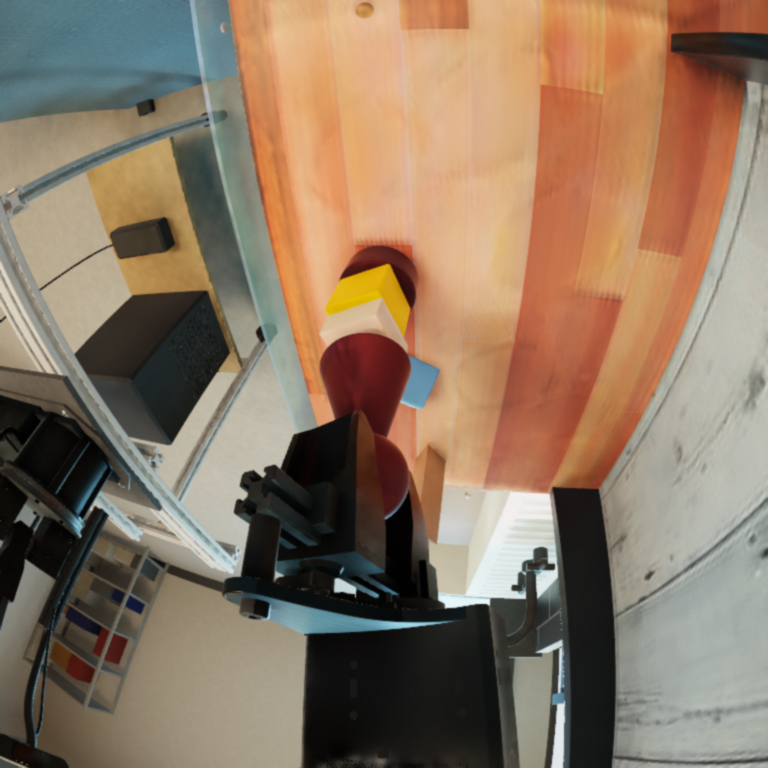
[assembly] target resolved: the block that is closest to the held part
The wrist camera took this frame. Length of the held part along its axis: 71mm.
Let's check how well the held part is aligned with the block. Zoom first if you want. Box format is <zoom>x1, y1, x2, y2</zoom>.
<zoom>280, 270, 440, 430</zoom>
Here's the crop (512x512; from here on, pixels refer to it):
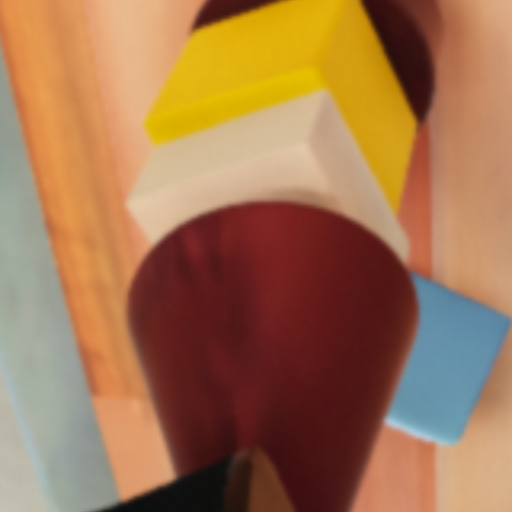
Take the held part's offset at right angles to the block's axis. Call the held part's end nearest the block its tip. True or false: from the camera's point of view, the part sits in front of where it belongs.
False
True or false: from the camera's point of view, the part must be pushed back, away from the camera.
False
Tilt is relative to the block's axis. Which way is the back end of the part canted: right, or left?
It's canted right.
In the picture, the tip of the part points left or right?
left
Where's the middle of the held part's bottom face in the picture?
[272, 312]
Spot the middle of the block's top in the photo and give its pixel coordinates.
[261, 256]
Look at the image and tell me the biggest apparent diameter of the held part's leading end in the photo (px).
290
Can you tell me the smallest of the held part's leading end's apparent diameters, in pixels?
216
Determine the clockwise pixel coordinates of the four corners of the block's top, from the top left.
[121, 203], [308, 142], [400, 309], [222, 353]
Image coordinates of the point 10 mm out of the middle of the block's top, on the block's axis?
[244, 303]
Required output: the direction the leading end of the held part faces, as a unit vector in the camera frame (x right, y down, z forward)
[-0.02, -0.70, 0.71]
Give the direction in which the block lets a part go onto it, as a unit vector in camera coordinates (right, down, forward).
[0.17, -0.68, 0.71]
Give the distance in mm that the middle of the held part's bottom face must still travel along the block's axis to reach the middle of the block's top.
4.6 mm
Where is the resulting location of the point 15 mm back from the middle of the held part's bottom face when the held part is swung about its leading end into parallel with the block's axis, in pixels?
[248, 390]
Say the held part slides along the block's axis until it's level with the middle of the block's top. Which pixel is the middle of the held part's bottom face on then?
[279, 291]
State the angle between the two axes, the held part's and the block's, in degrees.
11
